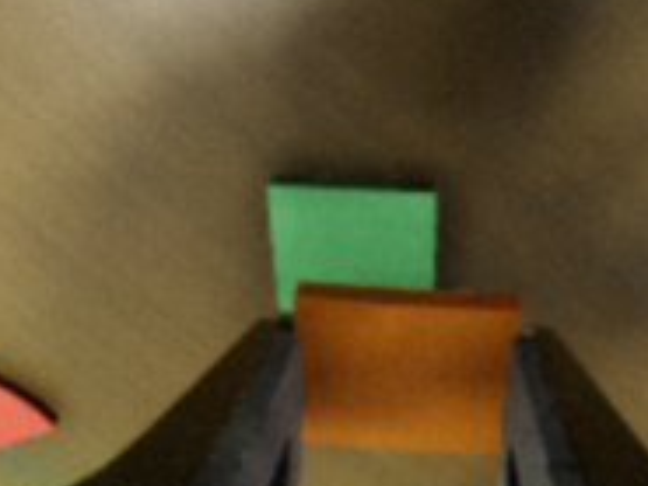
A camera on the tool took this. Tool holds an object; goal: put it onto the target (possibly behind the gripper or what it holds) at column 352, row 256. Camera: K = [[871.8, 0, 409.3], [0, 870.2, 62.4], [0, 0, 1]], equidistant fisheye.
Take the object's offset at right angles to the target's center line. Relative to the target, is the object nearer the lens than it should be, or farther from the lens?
Nearer

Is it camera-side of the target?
Yes.

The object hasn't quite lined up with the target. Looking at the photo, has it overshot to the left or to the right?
It has overshot to the right.

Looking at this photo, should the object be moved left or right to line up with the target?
It should be moved left.
